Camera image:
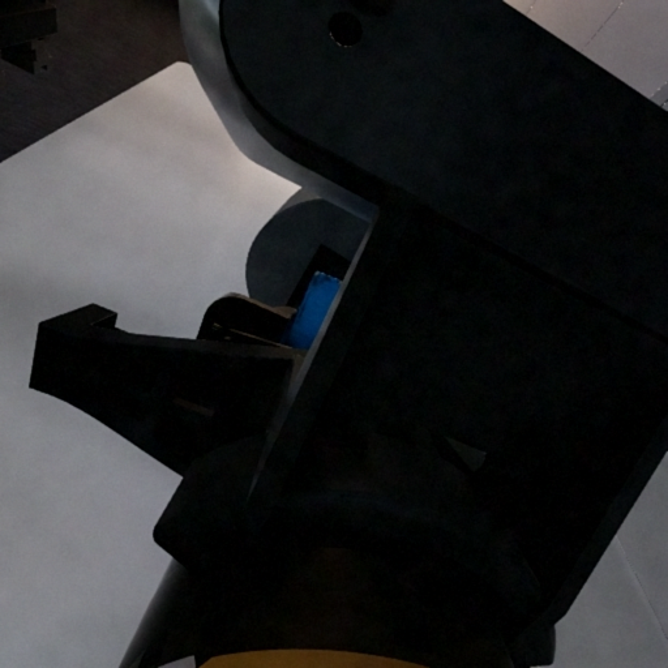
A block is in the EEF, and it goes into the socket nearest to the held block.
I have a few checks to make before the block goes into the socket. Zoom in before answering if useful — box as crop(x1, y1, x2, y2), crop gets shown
crop(220, 150, 490, 420)
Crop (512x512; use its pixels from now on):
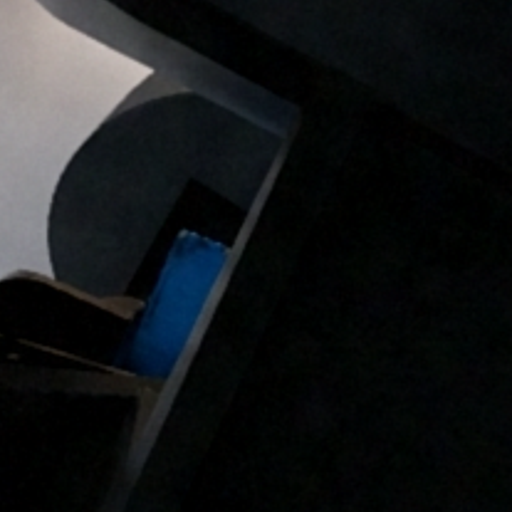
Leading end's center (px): [237, 307]
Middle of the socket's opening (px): [225, 285]
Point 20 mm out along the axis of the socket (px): [212, 325]
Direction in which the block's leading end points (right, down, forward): [0.28, -0.83, 0.48]
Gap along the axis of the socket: 9.7 mm
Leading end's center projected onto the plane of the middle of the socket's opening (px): [243, 288]
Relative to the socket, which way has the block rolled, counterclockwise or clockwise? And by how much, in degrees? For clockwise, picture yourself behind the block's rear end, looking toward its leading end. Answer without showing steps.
Counterclockwise, 6°
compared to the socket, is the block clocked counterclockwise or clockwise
counterclockwise
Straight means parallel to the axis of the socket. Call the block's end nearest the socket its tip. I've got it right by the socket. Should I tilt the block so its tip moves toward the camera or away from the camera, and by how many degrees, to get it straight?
Tip away from the camera, 19°
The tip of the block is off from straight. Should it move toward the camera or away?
away
